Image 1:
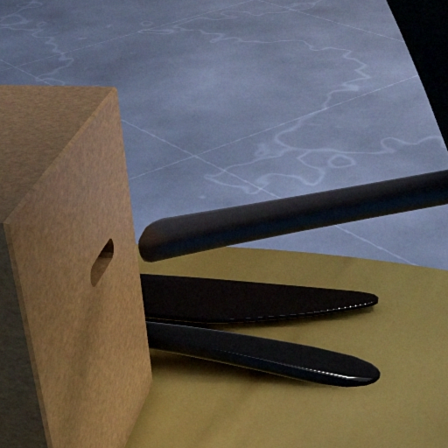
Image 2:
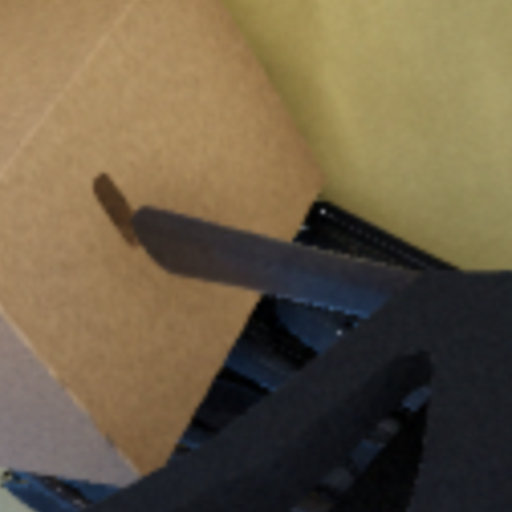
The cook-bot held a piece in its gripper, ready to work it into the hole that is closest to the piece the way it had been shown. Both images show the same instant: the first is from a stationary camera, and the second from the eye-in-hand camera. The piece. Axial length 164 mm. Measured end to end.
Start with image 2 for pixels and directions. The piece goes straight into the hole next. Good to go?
Not yet. Swing the piece's back end 9.4 degrees toward the top of the picture and 10.1 degrees further from the camera, pivoting on its leading end. Move the piece 4 mm toward the top of the picture and 3 mm further from the camera. Then push it straight in.
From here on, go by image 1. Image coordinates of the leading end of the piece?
[145, 242]
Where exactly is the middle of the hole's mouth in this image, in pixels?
[102, 262]
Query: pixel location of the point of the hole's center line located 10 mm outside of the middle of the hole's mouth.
[150, 264]
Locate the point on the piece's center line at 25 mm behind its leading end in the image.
[268, 219]
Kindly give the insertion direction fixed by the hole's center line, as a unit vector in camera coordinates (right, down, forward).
[-0.97, -0.06, 0.23]
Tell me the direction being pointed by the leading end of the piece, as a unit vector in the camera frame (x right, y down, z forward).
[-0.93, 0.14, 0.35]
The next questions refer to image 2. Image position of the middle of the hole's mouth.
[119, 211]
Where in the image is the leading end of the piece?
[151, 238]
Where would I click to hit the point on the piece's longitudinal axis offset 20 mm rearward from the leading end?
[237, 259]
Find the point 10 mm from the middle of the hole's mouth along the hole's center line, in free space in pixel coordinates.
[166, 209]
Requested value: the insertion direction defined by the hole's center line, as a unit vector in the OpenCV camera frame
[-0.77, 0.09, 0.63]
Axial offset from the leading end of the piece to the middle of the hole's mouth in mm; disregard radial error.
10 mm
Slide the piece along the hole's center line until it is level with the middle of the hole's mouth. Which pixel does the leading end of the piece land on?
[105, 239]
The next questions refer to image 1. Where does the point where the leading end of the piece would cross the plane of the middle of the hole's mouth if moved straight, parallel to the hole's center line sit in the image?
[97, 239]
